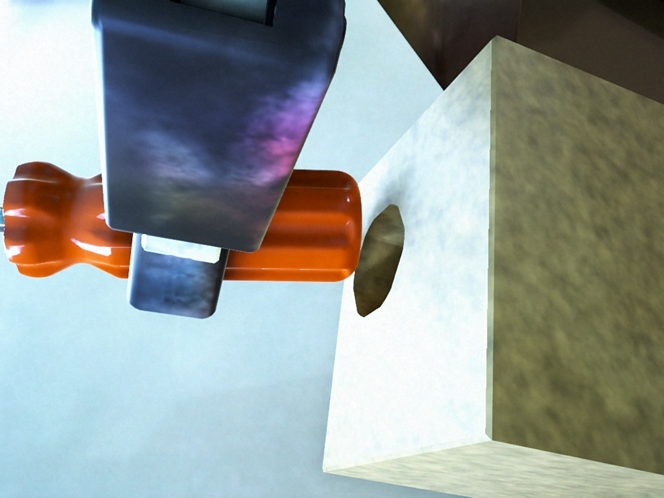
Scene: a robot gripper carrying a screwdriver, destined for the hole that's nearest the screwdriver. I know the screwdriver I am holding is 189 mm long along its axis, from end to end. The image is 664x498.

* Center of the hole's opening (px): x=377, y=260
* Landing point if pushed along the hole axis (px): x=377, y=232
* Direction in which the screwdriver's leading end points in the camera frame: [0.99, 0.02, 0.11]
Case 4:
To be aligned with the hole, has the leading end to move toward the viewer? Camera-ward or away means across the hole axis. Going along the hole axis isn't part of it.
Yes
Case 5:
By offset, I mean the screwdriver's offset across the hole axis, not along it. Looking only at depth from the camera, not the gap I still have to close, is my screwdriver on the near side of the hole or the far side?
It's on the far side.
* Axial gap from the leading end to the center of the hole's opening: 6.1 mm
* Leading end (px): x=356, y=226
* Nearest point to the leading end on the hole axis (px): x=355, y=254
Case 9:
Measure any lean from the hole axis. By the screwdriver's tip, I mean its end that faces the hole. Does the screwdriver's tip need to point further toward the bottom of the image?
Yes
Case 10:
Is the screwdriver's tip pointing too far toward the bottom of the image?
No
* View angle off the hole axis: 69 degrees
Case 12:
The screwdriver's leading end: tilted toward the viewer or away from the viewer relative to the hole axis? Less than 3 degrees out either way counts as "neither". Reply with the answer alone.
Toward
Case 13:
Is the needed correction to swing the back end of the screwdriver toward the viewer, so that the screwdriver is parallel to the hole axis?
Yes
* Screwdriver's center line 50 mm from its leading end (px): x=164, y=222
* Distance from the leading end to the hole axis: 9.0 mm
